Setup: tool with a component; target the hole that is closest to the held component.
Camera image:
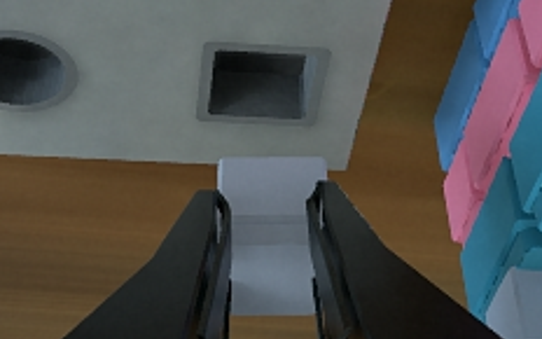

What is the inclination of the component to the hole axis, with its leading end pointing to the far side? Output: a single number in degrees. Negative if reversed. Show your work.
If it were straight, the component would be seen about 57° from end-on
It's seen about 43° from end-on
Its tail end leans 57 - 43 = 14° to the near side, so its leading end points to the far side
Final answer: 14

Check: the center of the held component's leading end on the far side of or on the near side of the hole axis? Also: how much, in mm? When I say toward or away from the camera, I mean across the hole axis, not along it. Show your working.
Leading end at (271, 197), hole at (261, 86)
Gap along the axis ≈ 28.4 mm
Pushed straight in, it lands at (269, 80)
Its miss has a component of 5.0 px to the near side
Scale that way ≈ 3.03 px/mm
Offset = 5.0 / 3.03 = 1.7 mm
Final answer: Near side, 1.7 mm

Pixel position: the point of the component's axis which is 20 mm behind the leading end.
(273, 277)

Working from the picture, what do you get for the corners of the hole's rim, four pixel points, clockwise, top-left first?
(214, 49), (318, 55), (304, 119), (207, 114)

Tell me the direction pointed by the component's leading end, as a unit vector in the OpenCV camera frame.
[-0.03, -0.46, 0.89]

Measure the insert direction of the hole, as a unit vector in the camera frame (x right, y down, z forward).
[-0.03, -0.67, 0.74]

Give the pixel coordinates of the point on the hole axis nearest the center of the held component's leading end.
(263, 202)
